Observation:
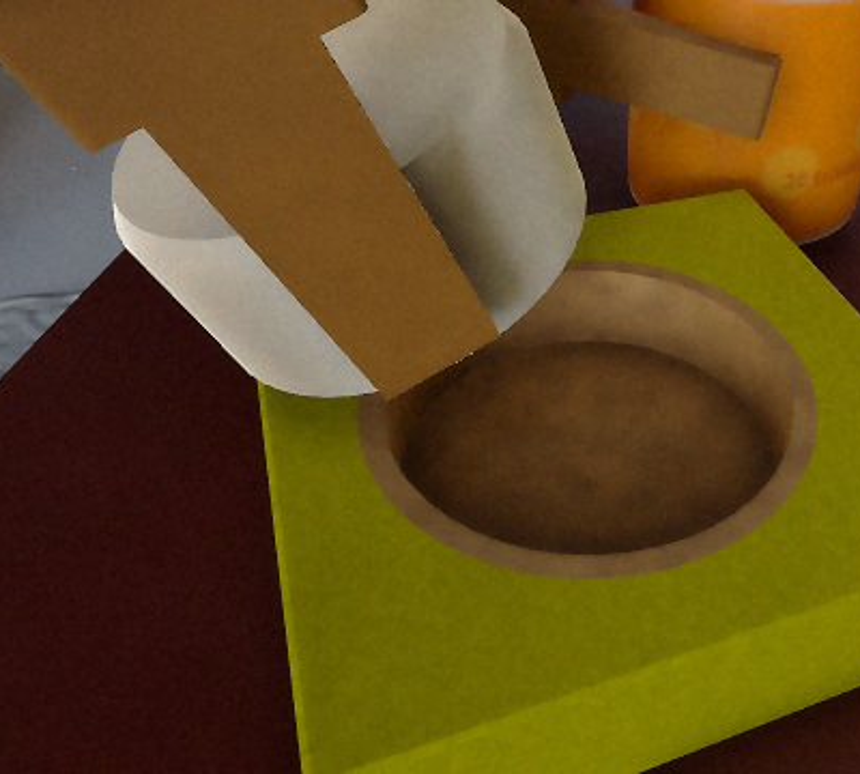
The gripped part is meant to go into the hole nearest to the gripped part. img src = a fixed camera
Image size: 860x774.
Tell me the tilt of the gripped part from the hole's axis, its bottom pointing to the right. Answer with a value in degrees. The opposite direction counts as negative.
17.9
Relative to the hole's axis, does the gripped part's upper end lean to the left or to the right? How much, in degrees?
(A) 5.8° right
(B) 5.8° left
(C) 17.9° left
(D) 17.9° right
C
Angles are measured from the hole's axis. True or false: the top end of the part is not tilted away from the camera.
True
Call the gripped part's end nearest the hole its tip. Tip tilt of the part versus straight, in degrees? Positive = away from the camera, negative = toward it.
+5.9°
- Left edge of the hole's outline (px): (382, 406)
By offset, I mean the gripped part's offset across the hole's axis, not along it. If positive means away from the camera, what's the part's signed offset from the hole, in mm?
+19.9 mm
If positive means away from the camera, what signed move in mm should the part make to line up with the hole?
-19.9 mm
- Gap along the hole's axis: 11.0 mm
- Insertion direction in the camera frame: [-0.05, 0.73, 0.68]
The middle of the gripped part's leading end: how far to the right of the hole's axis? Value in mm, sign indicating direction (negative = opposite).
-22.9
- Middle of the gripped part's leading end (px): (402, 242)
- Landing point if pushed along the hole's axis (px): (413, 307)
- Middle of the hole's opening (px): (591, 388)
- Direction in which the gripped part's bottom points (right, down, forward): [0.23, 0.60, 0.77]
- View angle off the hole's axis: 46.9°
